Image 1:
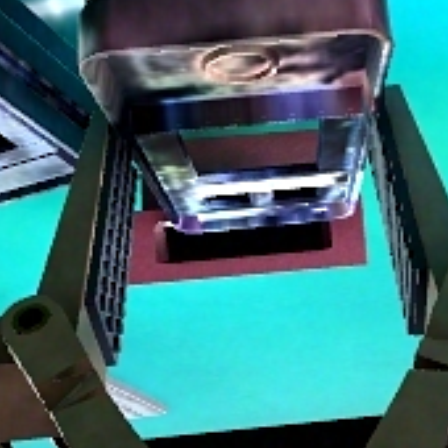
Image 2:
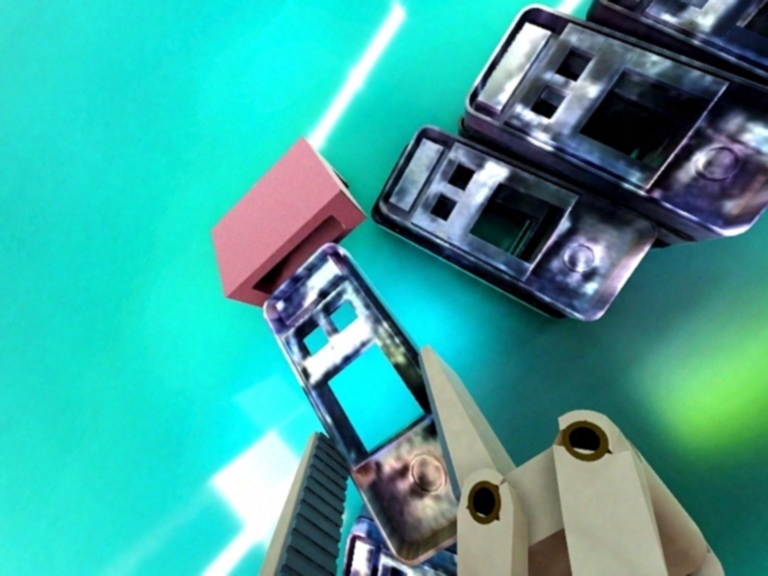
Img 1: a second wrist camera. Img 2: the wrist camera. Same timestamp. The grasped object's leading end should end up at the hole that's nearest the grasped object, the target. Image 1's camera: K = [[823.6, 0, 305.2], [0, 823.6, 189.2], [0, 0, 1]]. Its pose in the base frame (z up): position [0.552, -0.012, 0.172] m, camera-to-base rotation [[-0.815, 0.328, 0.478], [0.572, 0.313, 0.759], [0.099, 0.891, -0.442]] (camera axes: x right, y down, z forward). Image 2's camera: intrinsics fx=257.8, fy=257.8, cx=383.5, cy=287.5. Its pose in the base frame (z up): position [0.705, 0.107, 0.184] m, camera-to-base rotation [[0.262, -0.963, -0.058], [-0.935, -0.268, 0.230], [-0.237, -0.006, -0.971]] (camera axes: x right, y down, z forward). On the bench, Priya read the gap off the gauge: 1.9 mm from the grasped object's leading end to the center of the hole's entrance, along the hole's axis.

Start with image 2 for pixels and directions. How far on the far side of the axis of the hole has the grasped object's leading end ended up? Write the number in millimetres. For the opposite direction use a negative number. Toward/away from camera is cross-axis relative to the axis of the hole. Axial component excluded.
11.0
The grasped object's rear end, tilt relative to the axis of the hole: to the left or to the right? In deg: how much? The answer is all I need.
7.8° right
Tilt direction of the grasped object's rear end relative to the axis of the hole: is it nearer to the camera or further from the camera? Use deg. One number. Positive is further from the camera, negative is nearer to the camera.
9.8
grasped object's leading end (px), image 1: [264, 208]
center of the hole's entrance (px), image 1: [243, 236]
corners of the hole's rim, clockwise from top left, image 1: [153, 223], [329, 208], [332, 249], [156, 264]
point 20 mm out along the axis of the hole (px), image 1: [242, 235]
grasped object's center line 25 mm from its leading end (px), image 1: [260, 185]
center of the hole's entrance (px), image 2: [298, 257]
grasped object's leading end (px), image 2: [301, 275]
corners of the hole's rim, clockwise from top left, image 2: [250, 288], [330, 213], [346, 227], [271, 295]
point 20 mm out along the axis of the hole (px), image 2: [311, 286]
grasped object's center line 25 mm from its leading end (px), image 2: [324, 311]
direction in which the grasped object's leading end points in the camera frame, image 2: [-0.57, -0.75, 0.32]
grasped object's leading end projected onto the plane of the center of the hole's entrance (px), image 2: [300, 272]
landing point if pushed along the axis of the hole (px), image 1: [264, 208]
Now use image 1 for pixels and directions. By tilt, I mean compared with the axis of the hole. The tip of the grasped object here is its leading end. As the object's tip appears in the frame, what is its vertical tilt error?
Tip tilted down
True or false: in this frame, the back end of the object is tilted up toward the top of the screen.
True
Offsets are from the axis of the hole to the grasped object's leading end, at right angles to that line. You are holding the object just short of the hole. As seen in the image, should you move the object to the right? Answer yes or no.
No
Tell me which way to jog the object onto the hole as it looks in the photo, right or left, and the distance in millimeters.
Left, 6.7 millimeters
